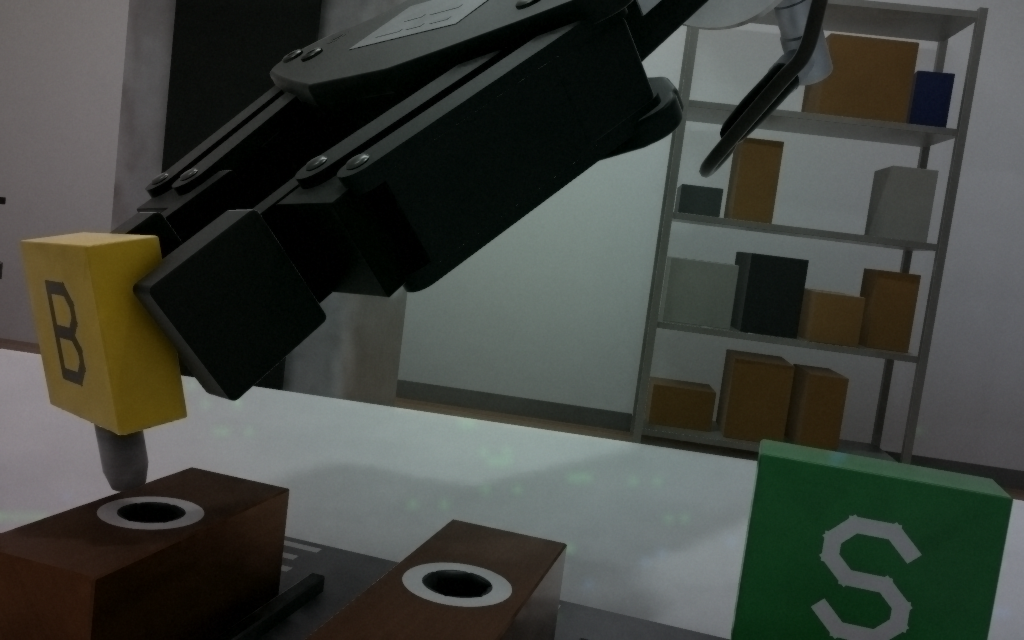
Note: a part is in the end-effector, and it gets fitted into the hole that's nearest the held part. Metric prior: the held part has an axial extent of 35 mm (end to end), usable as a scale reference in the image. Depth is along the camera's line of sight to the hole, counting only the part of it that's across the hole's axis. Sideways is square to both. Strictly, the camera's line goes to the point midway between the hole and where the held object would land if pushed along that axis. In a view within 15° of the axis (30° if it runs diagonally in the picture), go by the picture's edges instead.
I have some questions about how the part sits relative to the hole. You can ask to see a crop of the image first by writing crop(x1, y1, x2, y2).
crop(0, 250, 360, 610)
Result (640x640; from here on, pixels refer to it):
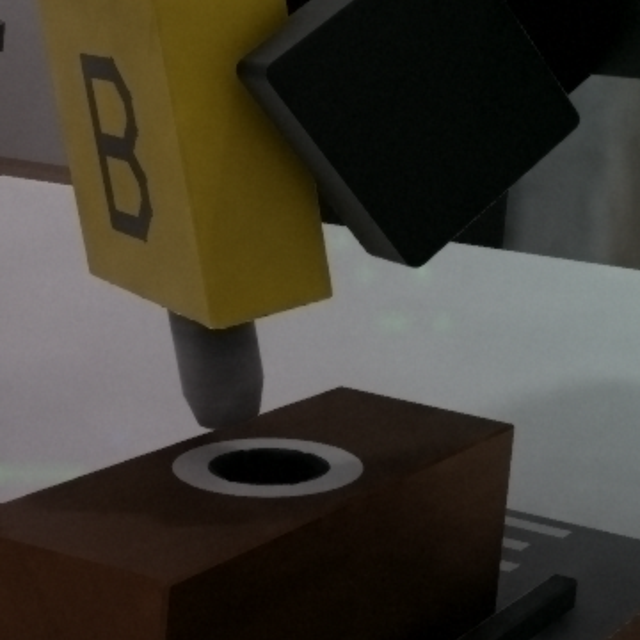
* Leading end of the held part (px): [229, 420]
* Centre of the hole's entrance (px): [269, 466]
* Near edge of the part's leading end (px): [228, 431]
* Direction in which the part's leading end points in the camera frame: [0.09, 0.98, 0.20]
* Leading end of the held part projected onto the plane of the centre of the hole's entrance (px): [226, 456]
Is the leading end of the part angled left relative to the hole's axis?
No
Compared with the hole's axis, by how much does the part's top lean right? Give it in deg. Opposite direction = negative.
-13.4
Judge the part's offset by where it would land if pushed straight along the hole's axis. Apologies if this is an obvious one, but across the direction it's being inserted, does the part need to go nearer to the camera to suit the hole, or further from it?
nearer
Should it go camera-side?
Yes.
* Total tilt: 13.4 degrees
